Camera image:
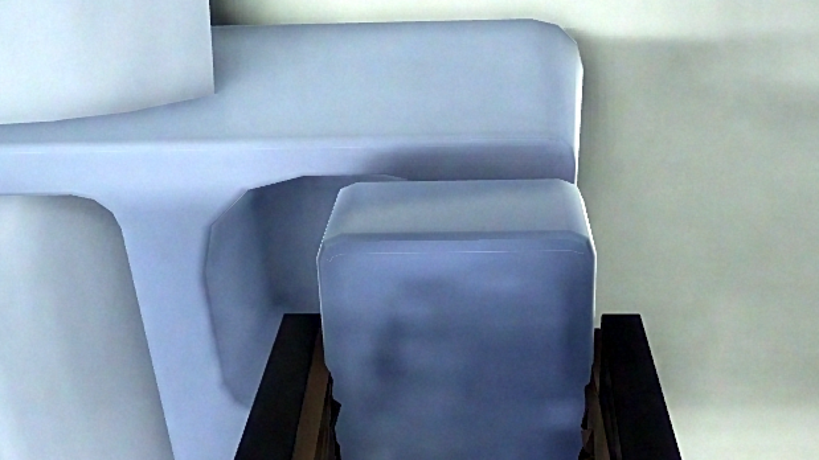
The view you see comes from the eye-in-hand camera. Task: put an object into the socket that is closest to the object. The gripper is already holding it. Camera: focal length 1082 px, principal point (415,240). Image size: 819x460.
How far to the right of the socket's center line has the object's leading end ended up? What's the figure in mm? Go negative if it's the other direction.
13

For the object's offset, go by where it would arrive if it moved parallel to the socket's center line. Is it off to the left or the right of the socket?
right

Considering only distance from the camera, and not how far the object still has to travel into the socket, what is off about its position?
It is too close to the camera

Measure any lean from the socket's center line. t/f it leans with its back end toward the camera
true

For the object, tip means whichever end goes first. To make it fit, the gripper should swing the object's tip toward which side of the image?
Left

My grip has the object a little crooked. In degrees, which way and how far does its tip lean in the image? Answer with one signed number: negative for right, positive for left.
-2°

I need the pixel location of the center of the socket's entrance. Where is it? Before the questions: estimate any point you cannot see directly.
(356,321)

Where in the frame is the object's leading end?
(460,304)

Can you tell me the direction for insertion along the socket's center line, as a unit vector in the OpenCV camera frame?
[0.03, -0.57, 0.82]

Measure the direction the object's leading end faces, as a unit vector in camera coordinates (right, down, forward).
[0.05, -0.39, 0.92]

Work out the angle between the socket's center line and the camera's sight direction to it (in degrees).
39

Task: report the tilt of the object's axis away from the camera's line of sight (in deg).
27

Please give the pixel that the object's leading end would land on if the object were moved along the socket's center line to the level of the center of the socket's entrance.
(460,260)

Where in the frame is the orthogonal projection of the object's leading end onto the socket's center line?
(351,367)
